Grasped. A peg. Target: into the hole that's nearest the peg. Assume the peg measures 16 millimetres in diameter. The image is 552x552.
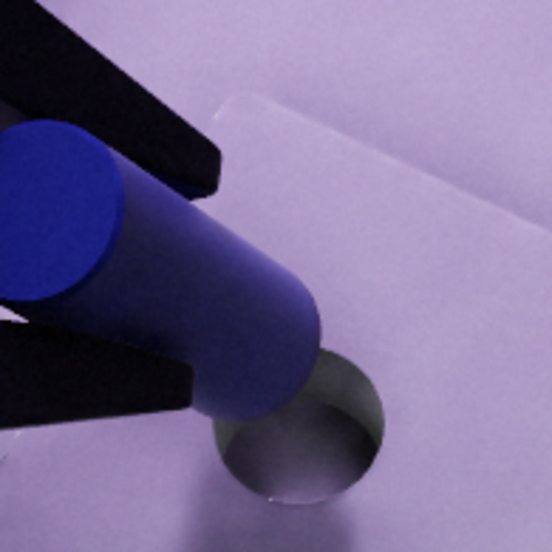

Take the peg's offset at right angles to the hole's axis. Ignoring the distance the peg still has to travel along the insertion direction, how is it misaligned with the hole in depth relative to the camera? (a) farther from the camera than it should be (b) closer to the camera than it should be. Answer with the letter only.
a

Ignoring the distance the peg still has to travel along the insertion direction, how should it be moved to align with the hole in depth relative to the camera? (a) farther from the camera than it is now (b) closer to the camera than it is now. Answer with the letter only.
b

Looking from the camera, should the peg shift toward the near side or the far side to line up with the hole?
Near side

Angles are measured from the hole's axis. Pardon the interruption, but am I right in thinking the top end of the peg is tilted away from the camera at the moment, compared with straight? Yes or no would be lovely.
No

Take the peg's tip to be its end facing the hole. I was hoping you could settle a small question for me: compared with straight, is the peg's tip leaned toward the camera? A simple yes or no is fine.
No

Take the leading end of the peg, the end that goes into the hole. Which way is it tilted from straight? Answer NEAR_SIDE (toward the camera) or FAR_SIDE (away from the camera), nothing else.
FAR_SIDE

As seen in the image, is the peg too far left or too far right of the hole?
Too far left

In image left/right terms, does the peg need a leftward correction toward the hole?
No

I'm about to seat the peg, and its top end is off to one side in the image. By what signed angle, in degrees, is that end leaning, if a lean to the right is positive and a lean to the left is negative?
-19°
